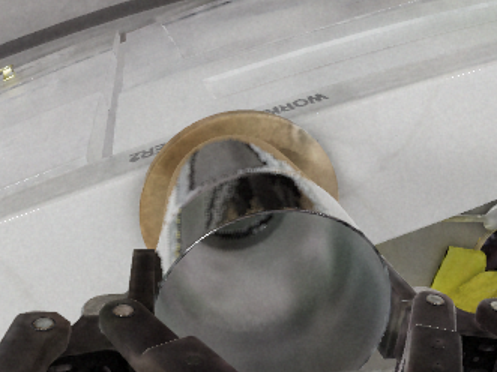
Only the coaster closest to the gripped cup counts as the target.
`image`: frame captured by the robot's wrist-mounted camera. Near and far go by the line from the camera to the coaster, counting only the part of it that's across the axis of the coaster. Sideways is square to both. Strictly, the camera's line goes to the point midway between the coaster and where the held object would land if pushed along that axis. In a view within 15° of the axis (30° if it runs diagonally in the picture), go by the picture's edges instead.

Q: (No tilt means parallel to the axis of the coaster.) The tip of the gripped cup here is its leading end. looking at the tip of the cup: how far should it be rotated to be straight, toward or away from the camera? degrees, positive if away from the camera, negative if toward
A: -5.1°

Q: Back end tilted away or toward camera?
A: toward

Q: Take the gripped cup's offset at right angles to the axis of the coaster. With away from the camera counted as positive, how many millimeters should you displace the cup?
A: 17.9 mm
